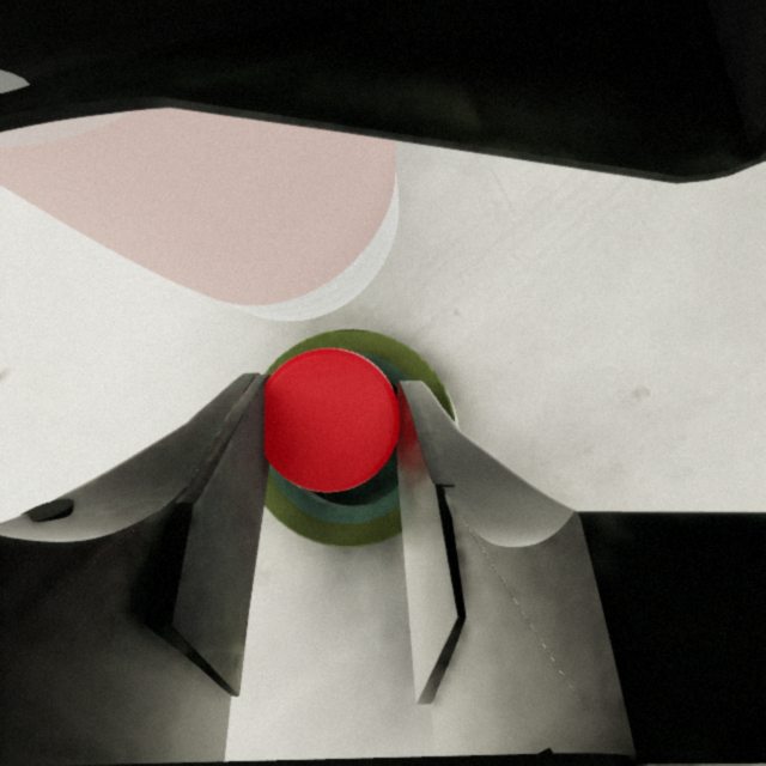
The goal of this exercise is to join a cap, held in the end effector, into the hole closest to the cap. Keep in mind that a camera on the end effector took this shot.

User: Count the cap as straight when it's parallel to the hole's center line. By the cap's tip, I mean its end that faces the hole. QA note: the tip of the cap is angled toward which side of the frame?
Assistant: Left
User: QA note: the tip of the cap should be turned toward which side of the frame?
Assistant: Right
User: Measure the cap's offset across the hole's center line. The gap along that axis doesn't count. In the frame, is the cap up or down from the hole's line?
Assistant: It's up from the line in the frame.
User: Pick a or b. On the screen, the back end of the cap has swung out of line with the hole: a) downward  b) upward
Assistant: a
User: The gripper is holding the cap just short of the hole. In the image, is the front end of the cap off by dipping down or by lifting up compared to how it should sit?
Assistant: up
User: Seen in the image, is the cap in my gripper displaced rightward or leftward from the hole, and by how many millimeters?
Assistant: Leftward, 1.3 mm
